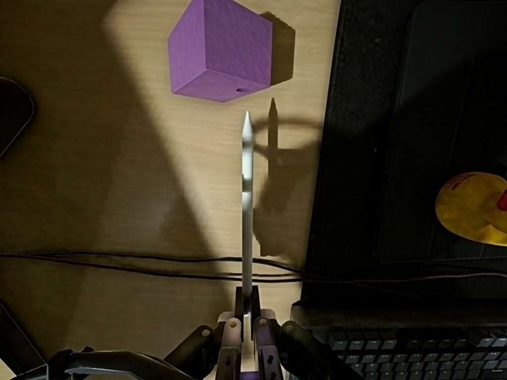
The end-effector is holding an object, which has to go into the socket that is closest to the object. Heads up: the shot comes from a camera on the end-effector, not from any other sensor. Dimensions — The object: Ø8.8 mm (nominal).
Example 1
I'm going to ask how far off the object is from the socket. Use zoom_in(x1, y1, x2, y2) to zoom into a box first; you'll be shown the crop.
zoom_in(200, 70, 300, 170)
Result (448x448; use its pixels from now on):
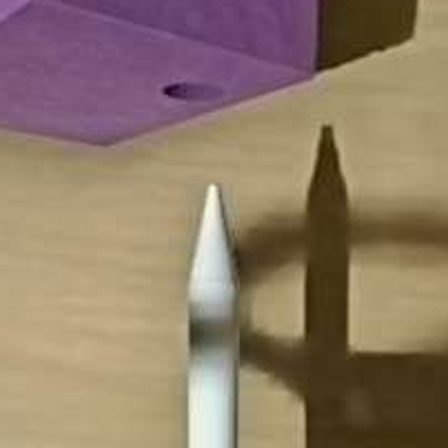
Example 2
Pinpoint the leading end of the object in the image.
(214, 183)
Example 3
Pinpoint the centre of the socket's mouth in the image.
(193, 92)
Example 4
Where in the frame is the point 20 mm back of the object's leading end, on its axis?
(213, 304)
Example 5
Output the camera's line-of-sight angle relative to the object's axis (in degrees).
77
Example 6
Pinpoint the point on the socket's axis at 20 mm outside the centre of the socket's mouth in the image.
(193, 214)
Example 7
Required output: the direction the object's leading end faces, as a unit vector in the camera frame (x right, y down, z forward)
[0.01, -0.99, -0.17]
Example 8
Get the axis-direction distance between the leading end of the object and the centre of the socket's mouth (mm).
15.6
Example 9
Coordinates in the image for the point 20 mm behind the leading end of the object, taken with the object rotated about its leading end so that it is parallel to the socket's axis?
(213, 304)
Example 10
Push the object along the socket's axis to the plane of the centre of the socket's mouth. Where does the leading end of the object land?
(215, 83)
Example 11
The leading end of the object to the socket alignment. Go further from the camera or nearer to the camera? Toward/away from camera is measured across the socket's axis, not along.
further
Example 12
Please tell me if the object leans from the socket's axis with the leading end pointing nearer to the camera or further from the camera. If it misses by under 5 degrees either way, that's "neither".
neither
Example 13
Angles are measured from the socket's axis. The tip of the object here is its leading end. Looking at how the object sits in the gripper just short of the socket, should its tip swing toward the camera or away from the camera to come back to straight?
Its tip should swing 4° toward the camera.
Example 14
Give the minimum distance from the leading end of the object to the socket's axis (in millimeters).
6.6
